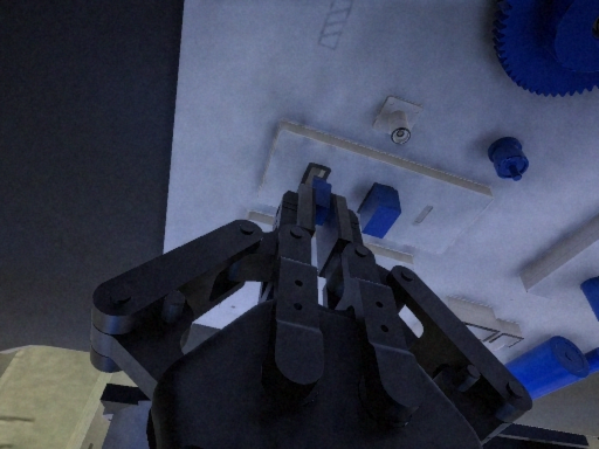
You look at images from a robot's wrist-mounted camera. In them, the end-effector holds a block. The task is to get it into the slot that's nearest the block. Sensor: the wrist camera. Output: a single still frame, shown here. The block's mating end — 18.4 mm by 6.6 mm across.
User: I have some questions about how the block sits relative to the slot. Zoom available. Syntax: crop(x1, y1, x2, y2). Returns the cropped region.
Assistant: crop(250, 160, 370, 280)
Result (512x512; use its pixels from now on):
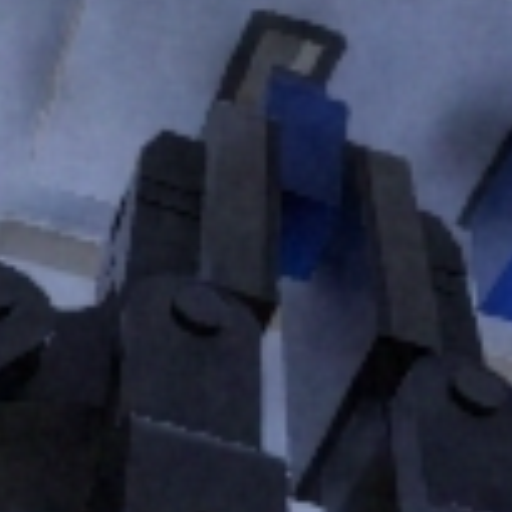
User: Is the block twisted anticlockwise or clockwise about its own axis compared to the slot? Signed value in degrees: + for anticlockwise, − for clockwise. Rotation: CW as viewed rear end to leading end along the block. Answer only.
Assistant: 0
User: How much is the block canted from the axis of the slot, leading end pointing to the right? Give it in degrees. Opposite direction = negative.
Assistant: -5
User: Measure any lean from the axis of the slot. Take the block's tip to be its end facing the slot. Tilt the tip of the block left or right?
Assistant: Right
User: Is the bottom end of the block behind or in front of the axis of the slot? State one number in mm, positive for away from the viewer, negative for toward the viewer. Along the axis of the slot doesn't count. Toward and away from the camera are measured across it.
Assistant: 3
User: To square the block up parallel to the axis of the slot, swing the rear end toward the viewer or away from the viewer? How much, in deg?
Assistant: Away, 19°
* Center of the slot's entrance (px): [268, 96]
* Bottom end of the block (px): [273, 139]
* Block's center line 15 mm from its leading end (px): [279, 190]
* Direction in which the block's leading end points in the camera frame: [-0.02, -0.46, 0.89]
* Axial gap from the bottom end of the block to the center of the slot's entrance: 5 mm
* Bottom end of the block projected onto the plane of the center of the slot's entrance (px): [275, 114]
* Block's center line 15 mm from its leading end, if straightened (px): [266, 225]
